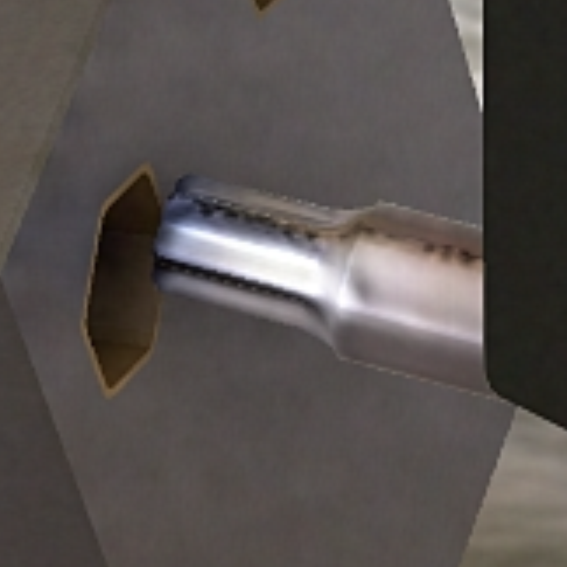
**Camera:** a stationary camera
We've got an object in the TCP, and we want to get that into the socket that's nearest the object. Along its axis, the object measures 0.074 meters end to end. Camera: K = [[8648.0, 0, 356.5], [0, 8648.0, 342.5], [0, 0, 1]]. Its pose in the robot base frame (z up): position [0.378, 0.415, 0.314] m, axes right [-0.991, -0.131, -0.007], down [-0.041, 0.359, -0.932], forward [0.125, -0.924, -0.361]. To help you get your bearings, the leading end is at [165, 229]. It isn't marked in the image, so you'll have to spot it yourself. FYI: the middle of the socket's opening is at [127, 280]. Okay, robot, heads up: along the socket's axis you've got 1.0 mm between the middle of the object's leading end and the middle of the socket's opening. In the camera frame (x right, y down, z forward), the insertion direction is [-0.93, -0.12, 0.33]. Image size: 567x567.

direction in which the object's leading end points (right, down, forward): [-0.96, -0.25, 0.14]

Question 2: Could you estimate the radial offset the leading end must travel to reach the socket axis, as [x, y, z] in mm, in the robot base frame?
[1.0, 4.2, -2.3]

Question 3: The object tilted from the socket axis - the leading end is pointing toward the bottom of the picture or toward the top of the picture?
up

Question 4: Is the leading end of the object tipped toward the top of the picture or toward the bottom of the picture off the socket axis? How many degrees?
7° up

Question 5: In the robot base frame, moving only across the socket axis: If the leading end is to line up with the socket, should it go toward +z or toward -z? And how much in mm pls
2.3 mm -z

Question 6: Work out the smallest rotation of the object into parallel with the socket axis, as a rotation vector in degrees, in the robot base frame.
[3, 11, -8]

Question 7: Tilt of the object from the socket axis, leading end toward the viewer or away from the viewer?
toward

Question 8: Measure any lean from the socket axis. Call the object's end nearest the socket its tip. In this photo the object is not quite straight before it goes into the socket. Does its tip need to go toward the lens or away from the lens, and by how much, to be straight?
Away from the lens, 12°
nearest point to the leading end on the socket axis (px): [141, 282]
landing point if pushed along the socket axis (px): [151, 227]

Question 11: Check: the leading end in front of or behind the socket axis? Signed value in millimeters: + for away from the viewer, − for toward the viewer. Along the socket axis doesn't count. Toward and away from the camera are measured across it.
3.1

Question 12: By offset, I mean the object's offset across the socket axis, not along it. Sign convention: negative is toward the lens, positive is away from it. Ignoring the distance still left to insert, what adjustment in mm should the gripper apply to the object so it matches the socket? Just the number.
-3.1
